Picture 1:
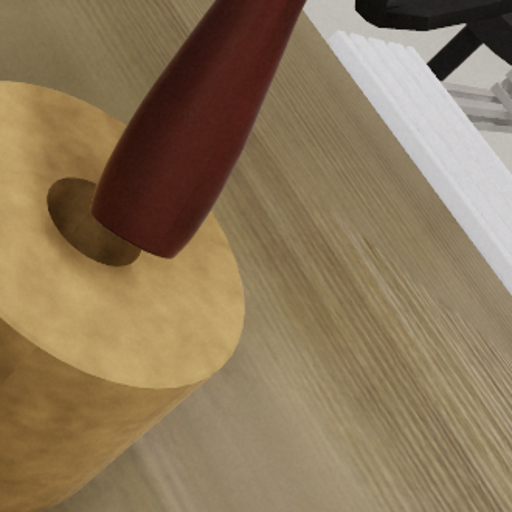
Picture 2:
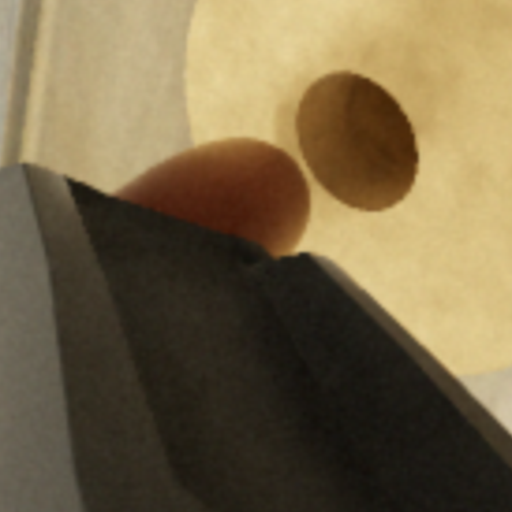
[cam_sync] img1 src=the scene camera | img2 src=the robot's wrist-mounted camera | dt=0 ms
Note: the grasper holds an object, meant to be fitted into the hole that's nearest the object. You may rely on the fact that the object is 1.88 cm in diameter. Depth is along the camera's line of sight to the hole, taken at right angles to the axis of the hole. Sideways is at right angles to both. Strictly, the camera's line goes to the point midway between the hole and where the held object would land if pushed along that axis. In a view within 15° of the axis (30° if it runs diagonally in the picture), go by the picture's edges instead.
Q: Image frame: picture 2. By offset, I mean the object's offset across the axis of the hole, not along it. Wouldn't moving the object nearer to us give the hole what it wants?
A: Yes
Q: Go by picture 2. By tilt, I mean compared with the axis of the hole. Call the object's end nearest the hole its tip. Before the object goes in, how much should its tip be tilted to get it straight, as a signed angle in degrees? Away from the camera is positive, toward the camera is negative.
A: -27°
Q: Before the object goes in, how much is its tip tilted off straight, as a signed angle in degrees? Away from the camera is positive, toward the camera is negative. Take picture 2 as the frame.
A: +27°
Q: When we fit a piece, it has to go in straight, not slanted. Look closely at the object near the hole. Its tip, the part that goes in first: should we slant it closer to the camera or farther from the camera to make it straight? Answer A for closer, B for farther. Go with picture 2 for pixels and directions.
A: A
